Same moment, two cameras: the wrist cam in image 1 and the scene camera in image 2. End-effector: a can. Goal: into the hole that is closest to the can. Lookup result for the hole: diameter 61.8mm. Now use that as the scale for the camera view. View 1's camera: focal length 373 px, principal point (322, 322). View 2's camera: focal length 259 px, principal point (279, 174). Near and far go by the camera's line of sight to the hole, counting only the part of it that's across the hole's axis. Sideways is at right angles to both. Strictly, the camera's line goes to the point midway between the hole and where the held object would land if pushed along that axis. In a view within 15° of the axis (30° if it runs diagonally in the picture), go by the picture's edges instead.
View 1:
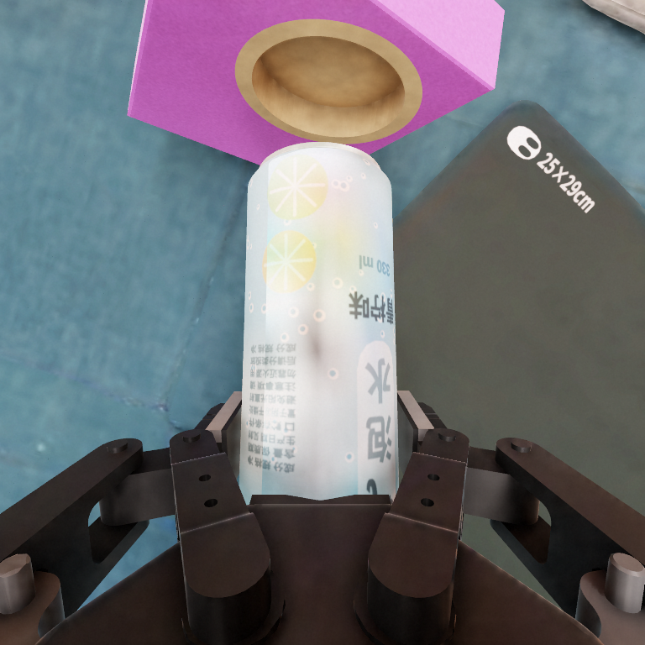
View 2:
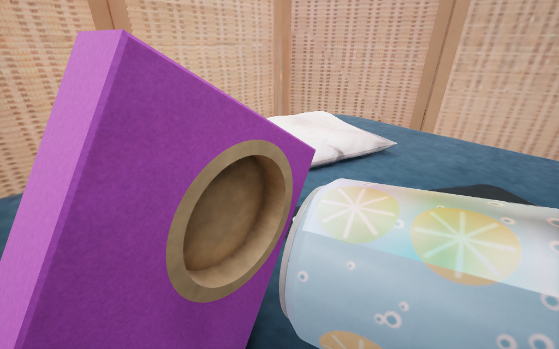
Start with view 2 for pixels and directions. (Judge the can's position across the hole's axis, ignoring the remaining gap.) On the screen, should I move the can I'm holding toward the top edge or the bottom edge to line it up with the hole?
bottom
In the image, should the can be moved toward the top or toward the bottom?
Bottom
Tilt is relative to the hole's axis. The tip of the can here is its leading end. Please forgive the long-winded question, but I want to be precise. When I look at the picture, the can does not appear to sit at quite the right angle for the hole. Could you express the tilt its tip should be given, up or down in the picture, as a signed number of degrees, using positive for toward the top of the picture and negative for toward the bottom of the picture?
+9°
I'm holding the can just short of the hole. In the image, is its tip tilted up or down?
Down
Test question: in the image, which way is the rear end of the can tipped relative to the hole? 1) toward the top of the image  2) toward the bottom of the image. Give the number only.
1
